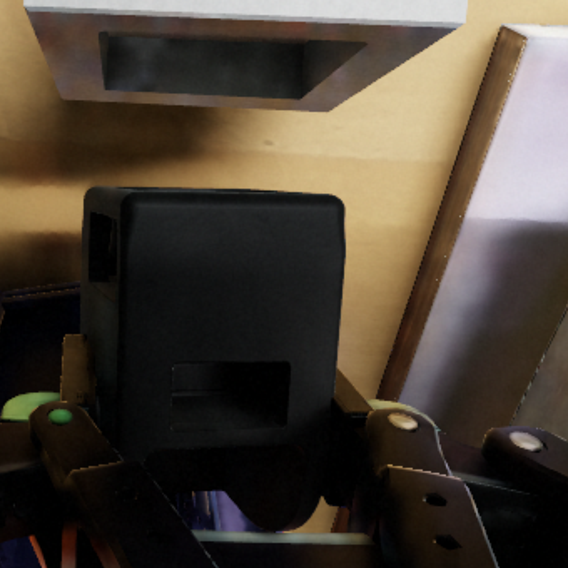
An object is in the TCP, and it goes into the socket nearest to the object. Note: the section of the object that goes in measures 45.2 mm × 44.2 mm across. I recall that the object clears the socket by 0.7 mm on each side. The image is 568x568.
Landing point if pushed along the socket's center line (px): (209, 78)
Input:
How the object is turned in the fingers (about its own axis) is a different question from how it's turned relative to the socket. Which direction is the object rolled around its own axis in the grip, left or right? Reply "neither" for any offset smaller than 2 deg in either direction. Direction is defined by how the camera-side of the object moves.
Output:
Right
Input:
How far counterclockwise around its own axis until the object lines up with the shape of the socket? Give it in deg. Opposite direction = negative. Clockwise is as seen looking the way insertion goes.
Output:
13
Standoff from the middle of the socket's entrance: 24.0 mm
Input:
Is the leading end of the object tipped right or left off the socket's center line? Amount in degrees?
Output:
1 deg left
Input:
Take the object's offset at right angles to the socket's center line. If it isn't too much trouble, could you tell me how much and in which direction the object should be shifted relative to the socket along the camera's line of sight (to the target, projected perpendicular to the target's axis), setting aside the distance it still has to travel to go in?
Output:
7.0 mm toward the camera
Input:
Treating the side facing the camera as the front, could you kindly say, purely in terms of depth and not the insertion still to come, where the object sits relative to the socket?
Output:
Behind it
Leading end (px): (201, 189)
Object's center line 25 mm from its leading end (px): (195, 301)
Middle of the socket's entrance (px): (214, 70)
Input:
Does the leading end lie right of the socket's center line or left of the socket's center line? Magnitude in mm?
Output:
0.8 mm left
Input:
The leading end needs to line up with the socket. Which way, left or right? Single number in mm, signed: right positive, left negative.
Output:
0.8
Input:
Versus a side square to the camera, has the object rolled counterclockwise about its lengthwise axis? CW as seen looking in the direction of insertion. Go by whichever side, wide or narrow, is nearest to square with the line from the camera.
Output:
No
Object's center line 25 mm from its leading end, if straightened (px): (192, 303)
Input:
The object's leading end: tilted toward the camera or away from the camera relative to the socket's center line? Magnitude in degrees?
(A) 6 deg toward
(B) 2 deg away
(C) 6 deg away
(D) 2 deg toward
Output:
A
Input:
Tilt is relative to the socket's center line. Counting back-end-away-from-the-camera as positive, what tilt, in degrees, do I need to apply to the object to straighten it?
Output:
-6 degrees
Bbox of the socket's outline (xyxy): [97, 30, 370, 99]
